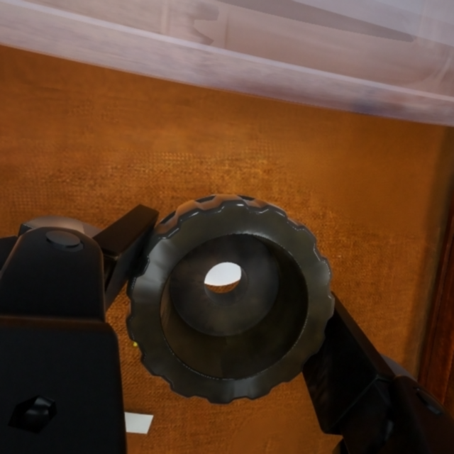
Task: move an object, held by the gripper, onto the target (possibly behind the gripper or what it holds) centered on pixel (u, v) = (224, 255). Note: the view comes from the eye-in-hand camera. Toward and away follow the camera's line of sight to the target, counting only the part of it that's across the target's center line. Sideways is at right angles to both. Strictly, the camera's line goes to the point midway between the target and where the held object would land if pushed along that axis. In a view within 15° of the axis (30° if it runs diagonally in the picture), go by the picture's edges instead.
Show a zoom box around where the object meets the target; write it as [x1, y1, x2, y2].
[110, 100, 360, 350]
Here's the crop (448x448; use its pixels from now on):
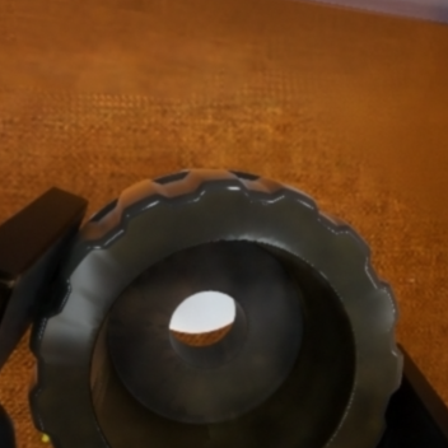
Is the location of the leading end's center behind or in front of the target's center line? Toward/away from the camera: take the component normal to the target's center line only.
Behind
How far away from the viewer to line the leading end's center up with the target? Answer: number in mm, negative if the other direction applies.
-4.8
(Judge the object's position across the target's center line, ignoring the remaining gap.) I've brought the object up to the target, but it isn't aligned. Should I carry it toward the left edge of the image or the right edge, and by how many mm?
The right edge, 4.4 mm
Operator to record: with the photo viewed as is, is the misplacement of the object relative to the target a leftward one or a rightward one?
Leftward
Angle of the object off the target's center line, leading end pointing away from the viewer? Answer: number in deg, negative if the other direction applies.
+1
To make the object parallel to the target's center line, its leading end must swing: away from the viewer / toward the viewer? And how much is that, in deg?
1 deg toward
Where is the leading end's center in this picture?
[200, 311]
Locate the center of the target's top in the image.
[206, 278]
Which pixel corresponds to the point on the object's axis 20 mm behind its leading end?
[215, 345]
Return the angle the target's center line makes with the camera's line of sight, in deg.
17
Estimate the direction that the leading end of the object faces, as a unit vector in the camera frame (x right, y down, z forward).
[-0.16, -0.12, 0.98]
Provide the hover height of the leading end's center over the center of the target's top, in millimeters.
3.3
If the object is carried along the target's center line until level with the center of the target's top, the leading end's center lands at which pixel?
[198, 306]
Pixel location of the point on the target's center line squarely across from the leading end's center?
[208, 282]
